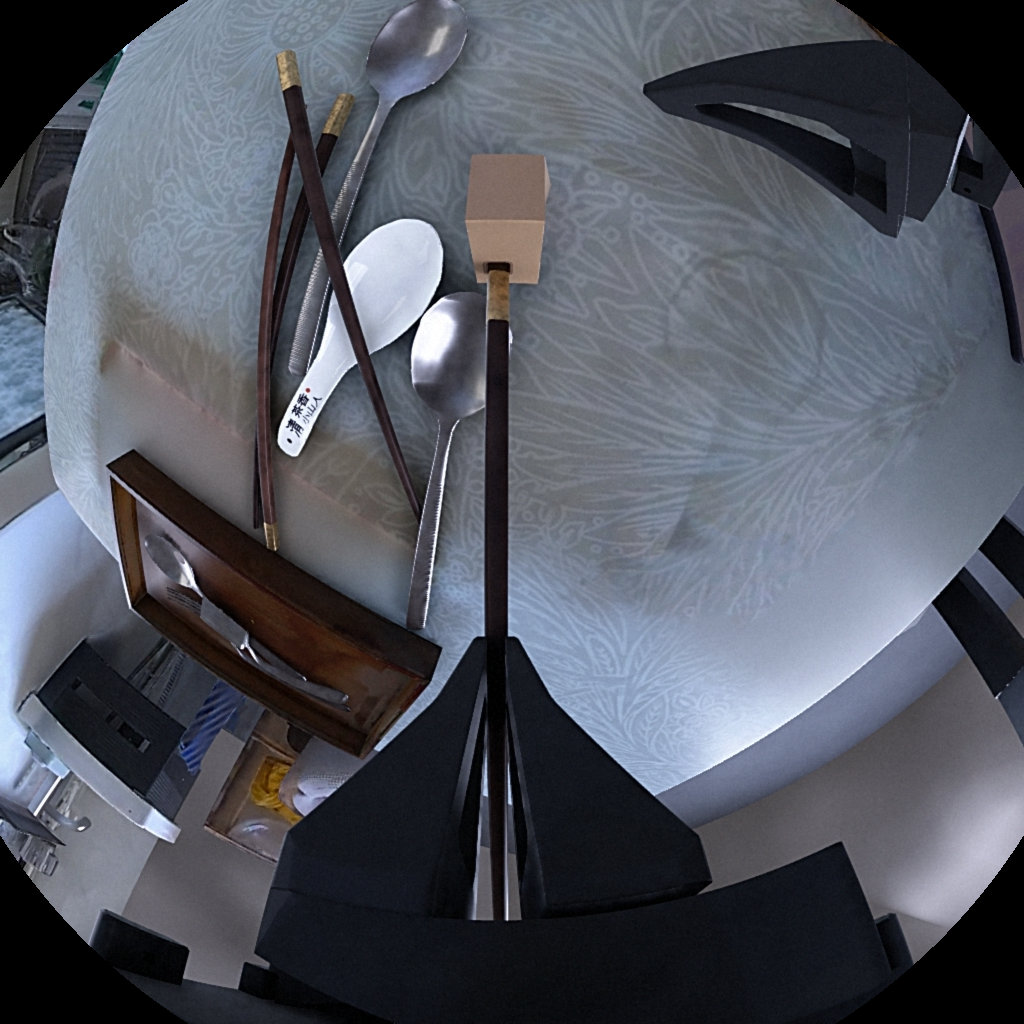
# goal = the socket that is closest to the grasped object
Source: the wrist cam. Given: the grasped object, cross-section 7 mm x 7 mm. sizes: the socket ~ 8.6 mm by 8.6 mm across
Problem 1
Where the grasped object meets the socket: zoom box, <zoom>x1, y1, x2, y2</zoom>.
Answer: <zoom>460, 250, 560, 350</zoom>
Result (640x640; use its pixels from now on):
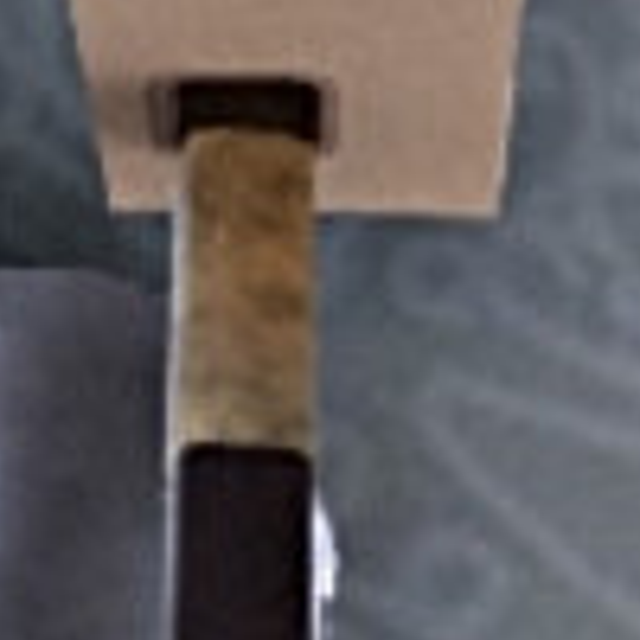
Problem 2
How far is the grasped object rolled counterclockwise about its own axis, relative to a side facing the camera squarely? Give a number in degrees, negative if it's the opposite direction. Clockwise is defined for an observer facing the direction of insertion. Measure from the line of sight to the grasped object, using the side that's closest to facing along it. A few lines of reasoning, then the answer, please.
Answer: Across its leading end, its midline runs from (179, 156) to (309, 167)
Square to the camera, that would run from (179, 161) to (310, 162)
So it's rolled about 7° clockwise
Answer: -7
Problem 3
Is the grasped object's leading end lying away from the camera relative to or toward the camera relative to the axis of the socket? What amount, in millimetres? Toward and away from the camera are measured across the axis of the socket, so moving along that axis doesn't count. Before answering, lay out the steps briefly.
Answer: Leading end at (244, 161), socket at (243, 116)
Gap along the axis ≈ 2.7 mm
Pushed straight in, it lands at (246, 119)
Its miss has a component of 2.3 px away from the camera
Scale that way ≈ 8.67 px/mm
Offset = 2.3 / 8.67 = 0.3 mm
Answer: 0.3 mm away
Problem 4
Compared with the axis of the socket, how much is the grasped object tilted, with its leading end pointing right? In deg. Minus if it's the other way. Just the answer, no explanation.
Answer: -1
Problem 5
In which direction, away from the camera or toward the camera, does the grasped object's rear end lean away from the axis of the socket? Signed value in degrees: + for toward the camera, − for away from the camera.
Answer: 13
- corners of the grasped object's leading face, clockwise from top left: (187, 113), (320, 126), (299, 207), (172, 196)
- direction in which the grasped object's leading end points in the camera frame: [0.00, -0.99, 0.16]
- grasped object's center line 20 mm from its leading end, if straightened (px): (230, 494)
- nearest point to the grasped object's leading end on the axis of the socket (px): (241, 159)
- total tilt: 14 degrees
